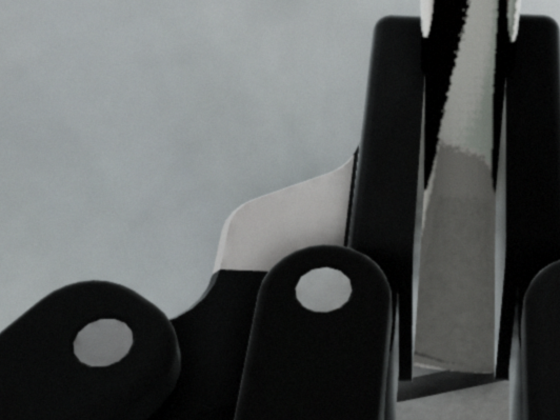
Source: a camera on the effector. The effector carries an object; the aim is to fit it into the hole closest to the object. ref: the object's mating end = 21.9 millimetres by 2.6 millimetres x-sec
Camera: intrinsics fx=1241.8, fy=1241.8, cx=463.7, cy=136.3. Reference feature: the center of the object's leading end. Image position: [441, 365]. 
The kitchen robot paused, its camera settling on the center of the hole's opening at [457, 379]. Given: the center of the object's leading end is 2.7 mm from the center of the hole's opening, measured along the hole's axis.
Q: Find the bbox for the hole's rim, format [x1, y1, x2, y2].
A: [382, 356, 532, 402]
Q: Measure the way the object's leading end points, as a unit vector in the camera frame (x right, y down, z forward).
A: [-0.03, 0.60, 0.80]
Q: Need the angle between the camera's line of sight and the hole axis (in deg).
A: 45
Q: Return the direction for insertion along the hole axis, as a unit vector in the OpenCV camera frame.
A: [0.11, 0.82, 0.57]
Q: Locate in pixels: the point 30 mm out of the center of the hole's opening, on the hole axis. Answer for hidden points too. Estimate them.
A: [433, 230]
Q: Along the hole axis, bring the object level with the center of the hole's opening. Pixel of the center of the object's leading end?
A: [443, 377]
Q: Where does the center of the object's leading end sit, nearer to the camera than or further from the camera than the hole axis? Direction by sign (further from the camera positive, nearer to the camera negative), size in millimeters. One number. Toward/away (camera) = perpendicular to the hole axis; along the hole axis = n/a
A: 1
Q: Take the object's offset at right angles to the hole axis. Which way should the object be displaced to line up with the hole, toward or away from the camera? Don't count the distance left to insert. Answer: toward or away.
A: toward
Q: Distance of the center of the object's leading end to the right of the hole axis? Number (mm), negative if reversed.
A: -2
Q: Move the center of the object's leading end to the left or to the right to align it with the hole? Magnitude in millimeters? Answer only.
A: 2 mm right
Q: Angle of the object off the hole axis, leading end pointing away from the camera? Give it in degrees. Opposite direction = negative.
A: 19
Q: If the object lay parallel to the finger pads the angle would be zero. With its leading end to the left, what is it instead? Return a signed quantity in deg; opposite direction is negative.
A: 0
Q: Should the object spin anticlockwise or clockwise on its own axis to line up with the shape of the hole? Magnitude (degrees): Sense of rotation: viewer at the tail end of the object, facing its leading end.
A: 17° anticlockwise
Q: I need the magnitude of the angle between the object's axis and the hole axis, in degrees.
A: 20
